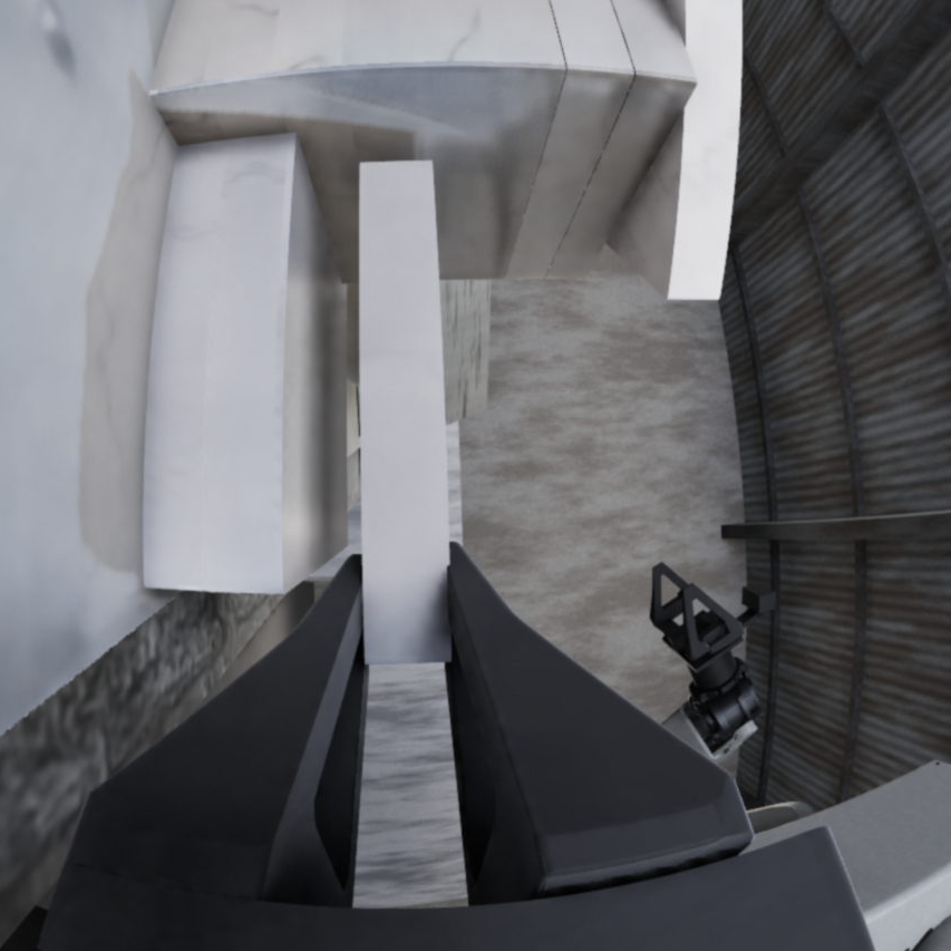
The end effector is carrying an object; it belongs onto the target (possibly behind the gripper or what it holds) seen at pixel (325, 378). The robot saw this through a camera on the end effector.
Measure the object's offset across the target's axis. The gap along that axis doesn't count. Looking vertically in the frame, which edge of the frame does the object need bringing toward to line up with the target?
The top edge
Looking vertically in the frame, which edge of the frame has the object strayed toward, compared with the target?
The bottom edge
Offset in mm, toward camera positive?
6.2 mm
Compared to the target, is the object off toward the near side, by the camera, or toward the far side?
Toward the near side, 6.2 mm.
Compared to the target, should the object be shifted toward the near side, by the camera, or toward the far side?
Toward the far side, 6.2 mm.
